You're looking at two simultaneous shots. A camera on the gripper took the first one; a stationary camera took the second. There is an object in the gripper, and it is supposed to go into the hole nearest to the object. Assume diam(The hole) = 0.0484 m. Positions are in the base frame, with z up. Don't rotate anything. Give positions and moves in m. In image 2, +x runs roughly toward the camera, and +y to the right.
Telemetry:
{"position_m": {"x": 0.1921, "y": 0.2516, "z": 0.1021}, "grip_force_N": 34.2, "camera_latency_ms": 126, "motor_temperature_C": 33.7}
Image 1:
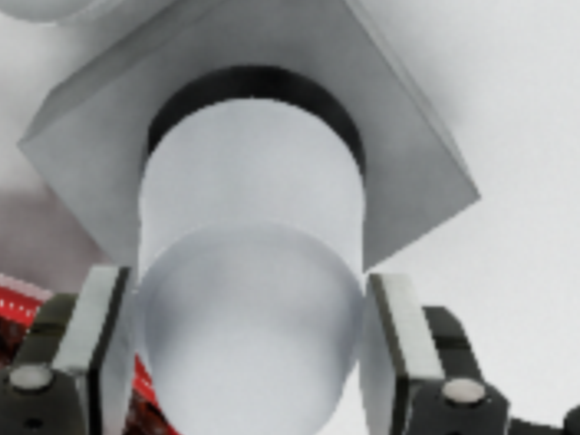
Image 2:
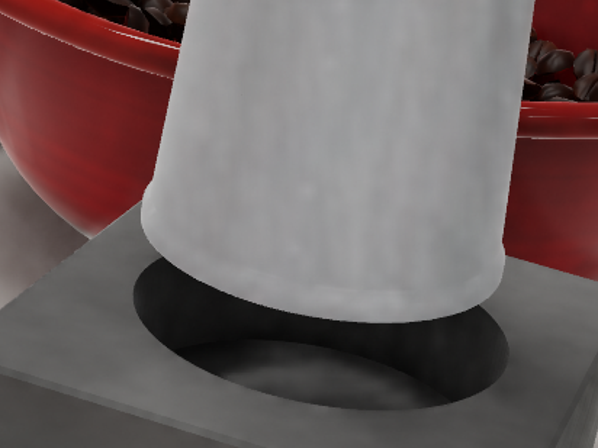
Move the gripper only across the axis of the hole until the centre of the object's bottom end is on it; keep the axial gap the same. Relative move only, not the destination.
{"x": 0.0024, "y": 0.0016, "z": 0.0000}
